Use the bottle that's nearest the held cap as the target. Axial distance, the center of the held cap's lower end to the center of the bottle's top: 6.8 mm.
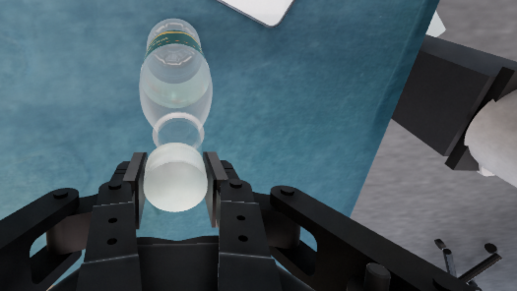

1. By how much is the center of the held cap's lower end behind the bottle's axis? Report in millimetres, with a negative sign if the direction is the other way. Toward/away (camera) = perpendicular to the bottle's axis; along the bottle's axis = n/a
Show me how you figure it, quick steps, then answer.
Leading end at [175, 166], bottle at [179, 152]
Gap along the axis ≈ 6.8 mm
Pushed straight on, it lands at [174, 158]
Its miss has a component of 5.3 px away from the viewer
Scale that way ≈ 1.46 px/mm
Offset = 5.3 / 1.46 = 3.6 mm
Final answer: 3.6
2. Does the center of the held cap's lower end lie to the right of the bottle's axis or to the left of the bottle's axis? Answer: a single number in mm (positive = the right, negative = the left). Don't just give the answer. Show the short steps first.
Leading end at [175, 166], bottle at [179, 152]
Gap along the axis ≈ 6.8 mm
Pushed straight on, it lands at [174, 158]
Its miss has a component of 4.7 px to the left
Scale that way ≈ 1.82 px/mm
Offset = 4.7 / 1.82 = 2.6 mm
Final answer: -2.6
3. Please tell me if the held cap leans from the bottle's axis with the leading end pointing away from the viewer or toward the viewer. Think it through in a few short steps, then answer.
If it were straight, the held cap would be seen about 40° from end-on
It's seen about 38° from end-on
Its back end leans 40 - 38 = 2° toward the viewer, so its leading end points away from the viewer
Final answer: Away
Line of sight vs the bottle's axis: 38°
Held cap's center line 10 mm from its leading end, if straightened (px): [175, 179]
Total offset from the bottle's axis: 4.4 mm
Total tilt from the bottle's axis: 3°
